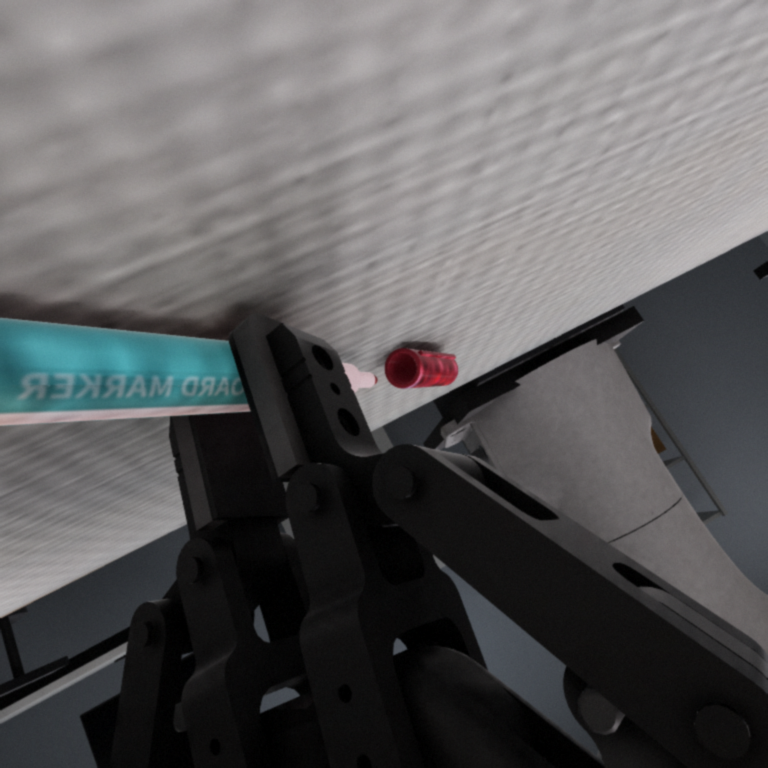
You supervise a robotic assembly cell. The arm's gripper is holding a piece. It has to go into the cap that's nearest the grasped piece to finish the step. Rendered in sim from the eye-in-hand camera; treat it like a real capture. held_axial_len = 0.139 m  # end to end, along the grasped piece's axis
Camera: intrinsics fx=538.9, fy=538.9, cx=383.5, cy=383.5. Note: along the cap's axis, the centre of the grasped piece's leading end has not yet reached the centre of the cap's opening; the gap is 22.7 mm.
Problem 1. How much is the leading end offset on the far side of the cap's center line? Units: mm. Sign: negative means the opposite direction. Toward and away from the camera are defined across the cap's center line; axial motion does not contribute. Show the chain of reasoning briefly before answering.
Leading end at (375, 380), cap at (402, 368)
Gap along the axis ≈ 22.7 mm
Pushed straight in, it lands at (402, 380)
Its miss has a component of 0.7 px to the near side
Scale that way ≈ 2.38 px/mm
Offset = 0.7 / 2.38 = 0.3 mm
Final answer: -0.3

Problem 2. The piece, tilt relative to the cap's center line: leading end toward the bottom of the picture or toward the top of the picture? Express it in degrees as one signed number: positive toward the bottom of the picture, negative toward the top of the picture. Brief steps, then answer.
Leading end at (375, 380)
50 mm back along its center line: (286, 378)
If it were straight, that would be at (286, 380)
The difference has a component of 2.2 px toward the top of the picture
At about 3.83 px/mm, that's 2.2 / 3.83 = 0.6 mm
Its rear end leans asin(0.6 / 50) = 1° that way, so its leading end points toward the bottom of the picture
Final answer: 1

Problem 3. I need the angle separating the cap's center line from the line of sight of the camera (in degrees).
25°

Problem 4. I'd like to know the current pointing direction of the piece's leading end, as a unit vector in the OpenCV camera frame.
[0.45, 0.00, 0.89]

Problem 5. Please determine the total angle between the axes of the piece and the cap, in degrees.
1°
